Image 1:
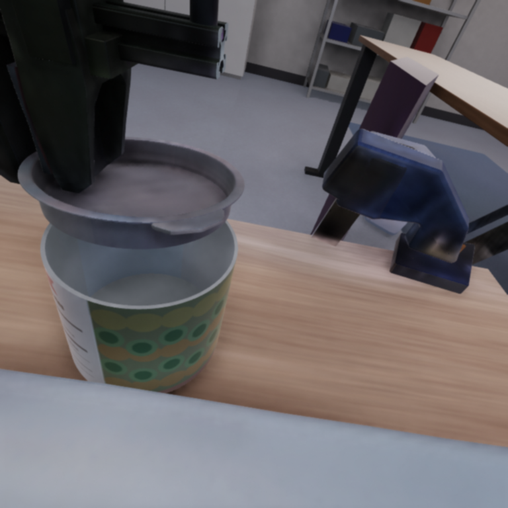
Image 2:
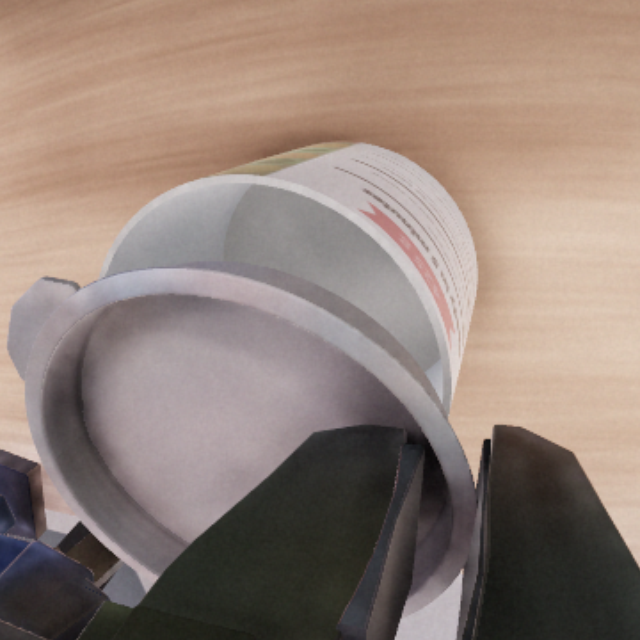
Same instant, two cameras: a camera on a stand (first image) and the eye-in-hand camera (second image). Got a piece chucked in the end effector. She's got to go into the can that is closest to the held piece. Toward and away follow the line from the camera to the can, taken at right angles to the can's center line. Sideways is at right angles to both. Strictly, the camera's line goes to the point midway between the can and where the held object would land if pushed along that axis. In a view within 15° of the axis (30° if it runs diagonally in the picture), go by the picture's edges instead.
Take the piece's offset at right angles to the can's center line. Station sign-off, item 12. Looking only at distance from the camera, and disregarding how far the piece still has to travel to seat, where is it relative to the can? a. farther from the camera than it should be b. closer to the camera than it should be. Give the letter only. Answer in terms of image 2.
a
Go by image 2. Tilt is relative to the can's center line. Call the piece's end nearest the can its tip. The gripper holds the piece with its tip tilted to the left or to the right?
The tip is tilted to the left.
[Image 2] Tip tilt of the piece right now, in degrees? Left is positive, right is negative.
+6°
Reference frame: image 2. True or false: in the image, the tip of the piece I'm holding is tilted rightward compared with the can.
False
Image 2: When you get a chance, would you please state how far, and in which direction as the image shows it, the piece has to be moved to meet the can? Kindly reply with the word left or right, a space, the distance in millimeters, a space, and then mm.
left 7 mm
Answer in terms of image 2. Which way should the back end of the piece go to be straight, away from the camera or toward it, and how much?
Toward the camera, 3 degrees.
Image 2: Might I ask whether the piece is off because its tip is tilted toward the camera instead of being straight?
Yes
